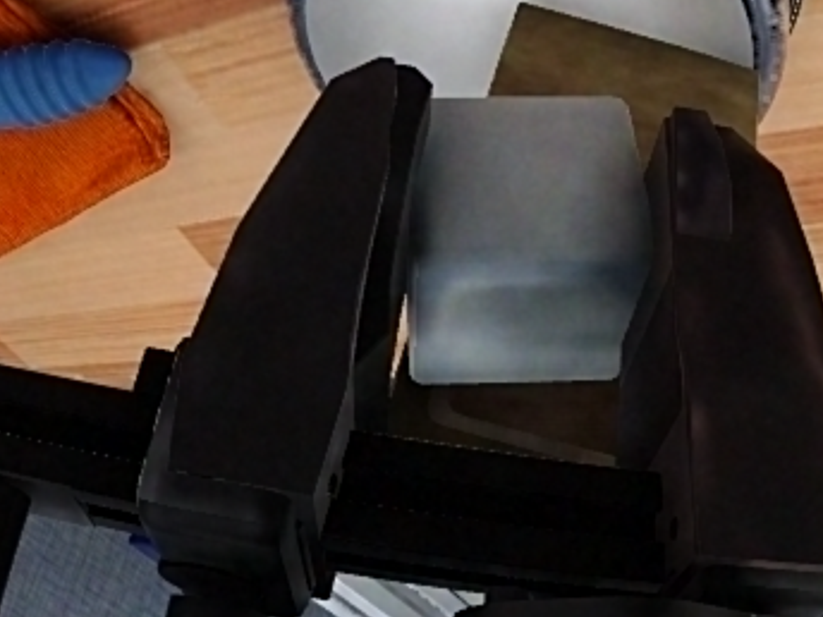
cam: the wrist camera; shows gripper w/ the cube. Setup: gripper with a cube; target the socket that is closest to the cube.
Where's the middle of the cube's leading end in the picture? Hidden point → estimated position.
[506, 303]

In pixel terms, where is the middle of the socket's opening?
[578, 348]

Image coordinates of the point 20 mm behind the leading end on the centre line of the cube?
[523, 199]

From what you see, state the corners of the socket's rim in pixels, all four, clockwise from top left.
[492, 236], [696, 294], [673, 471], [443, 409]

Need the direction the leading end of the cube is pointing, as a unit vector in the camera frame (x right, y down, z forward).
[-0.13, 0.60, 0.79]

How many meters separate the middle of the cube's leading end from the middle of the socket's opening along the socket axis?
0.0022 m

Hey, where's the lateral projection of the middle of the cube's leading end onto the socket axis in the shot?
[582, 339]

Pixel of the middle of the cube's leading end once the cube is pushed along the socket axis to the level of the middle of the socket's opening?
[503, 312]

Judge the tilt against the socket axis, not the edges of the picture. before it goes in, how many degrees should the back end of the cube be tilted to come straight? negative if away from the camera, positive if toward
-2°

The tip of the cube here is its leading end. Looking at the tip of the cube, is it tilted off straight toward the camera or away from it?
Away

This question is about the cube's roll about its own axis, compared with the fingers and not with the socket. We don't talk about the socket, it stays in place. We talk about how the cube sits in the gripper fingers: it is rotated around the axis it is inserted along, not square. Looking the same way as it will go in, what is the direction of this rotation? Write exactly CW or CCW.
CCW

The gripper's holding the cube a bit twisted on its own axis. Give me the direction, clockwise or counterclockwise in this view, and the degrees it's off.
Counterclockwise, 11°

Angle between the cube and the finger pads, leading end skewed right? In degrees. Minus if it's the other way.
1

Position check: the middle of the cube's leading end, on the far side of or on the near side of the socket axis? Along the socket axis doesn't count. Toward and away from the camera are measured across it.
far side

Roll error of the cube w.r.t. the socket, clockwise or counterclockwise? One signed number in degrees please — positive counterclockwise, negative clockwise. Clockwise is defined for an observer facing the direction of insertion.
17

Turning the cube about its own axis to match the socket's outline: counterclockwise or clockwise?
clockwise

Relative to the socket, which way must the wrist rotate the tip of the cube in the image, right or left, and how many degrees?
Left, 5 degrees
